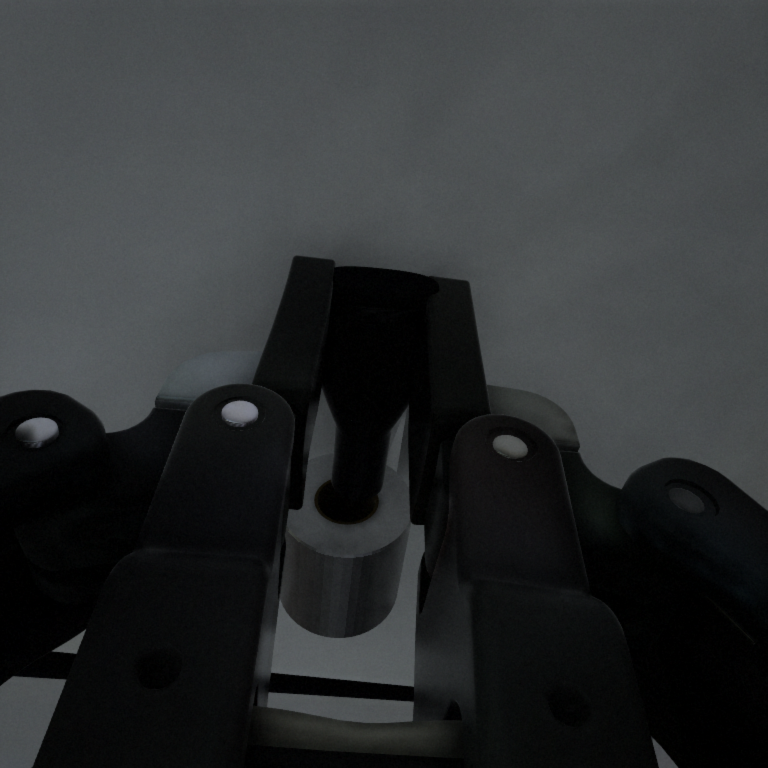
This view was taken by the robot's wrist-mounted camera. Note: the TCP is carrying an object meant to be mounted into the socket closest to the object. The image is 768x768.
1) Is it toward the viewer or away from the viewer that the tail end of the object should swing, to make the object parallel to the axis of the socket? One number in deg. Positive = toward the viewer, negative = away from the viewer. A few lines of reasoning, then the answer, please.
Leading end at (357, 481)
30 mm back along its center line: (371, 366)
If it were straight, that would be at (370, 364)
The difference has a component of 1.0 px toward the viewer
At about 3.34 px/mm, that's 1.0 / 3.34 = 0.3 mm
Its tail end leans asin(0.3 / 30) = 1° that way, so its leading end points away from the viewer
Answer: -1
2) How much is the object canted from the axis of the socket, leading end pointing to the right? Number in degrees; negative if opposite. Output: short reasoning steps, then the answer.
Leading end at (357, 481)
30 mm back along its center line: (371, 366)
If it were straight, that would be at (370, 364)
The difference has a component of 1.4 px to the right
At about 5.65 px/mm, that's 1.4 / 5.65 = 0.2 mm
Its tail end leans asin(0.2 / 30) = 0° that way
Answer: 0
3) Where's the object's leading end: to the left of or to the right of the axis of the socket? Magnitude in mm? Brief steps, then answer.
Leading end at (357, 481), socket at (346, 499)
Gap along the axis ≈ 11.3 mm
Pushed straight in, it lands at (353, 517)
Its miss has a component of 8.5 px to the right
Scale that way ≈ 4.54 px/mm
Offset = 8.5 / 4.54 = 1.9 mm
Answer: Right, 1.9 mm
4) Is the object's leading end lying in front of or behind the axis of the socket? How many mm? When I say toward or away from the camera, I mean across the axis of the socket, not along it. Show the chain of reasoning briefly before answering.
Leading end at (357, 481), socket at (346, 499)
Gap along the axis ≈ 11.3 mm
Pushed straight in, it lands at (353, 517)
Its miss has a component of 17.4 px toward the viewer
Scale that way ≈ 3.5 px/mm
Offset = 17.4 / 3.5 = 5.0 mm
Answer: In front, 5.0 mm
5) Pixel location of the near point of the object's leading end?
(355, 501)
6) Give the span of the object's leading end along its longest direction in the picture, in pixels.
52 px
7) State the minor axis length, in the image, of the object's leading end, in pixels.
38 px
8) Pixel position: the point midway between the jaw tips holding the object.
(374, 321)
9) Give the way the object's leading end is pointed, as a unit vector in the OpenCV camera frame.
[-0.11, 0.78, 0.62]
